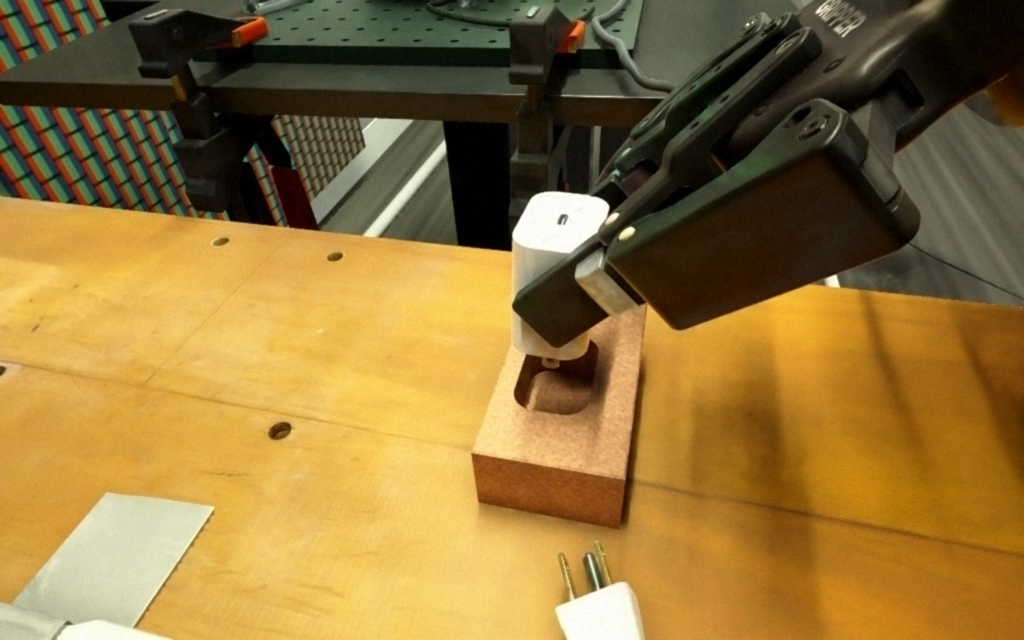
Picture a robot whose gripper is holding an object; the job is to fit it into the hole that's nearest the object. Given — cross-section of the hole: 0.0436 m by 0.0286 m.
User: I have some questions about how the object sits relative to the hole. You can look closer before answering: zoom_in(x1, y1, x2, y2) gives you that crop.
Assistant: zoom_in(370, 160, 700, 490)
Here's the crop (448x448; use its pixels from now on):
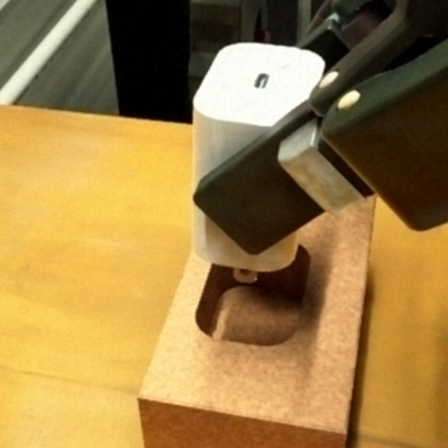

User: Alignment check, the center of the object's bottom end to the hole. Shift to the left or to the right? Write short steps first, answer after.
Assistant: Lower end at (249, 266), hole at (254, 286)
Gap along the axis ≈ 7.9 mm
Pushed straight in, it lands at (249, 286)
Its miss has a component of 5.3 px to the left
Scale that way ≈ 3.49 px/mm
Offset = 5.3 / 3.49 = 1.5 mm
Final answer: right

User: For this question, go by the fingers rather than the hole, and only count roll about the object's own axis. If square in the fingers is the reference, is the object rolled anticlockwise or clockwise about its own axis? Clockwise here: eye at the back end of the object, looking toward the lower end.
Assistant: clockwise

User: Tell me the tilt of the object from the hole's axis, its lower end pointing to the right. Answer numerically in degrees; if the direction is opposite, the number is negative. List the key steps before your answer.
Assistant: Lower end at (249, 266)
50 mm back along its center line: (260, 108)
If it were straight, that would be at (248, 116)
The difference has a component of 11.6 px to the right
At about 4.11 px/mm, that's 11.6 / 4.11 = 2.8 mm
Its back end leans asin(2.8 / 50) = 3° that way, so its lower end points to the left
Final answer: -3

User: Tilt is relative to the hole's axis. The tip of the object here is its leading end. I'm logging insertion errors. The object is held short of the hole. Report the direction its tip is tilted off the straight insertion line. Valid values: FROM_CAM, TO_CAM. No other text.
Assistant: TO_CAM

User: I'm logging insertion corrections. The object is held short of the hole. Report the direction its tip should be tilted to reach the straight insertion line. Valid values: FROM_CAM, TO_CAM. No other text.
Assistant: FROM_CAM

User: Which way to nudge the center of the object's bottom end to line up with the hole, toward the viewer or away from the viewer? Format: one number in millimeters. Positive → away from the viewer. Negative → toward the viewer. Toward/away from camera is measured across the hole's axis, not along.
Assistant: 0.2

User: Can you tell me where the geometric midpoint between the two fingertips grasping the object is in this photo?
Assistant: (237, 176)

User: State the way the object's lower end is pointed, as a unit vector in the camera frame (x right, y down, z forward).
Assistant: [-0.01, 0.81, 0.58]
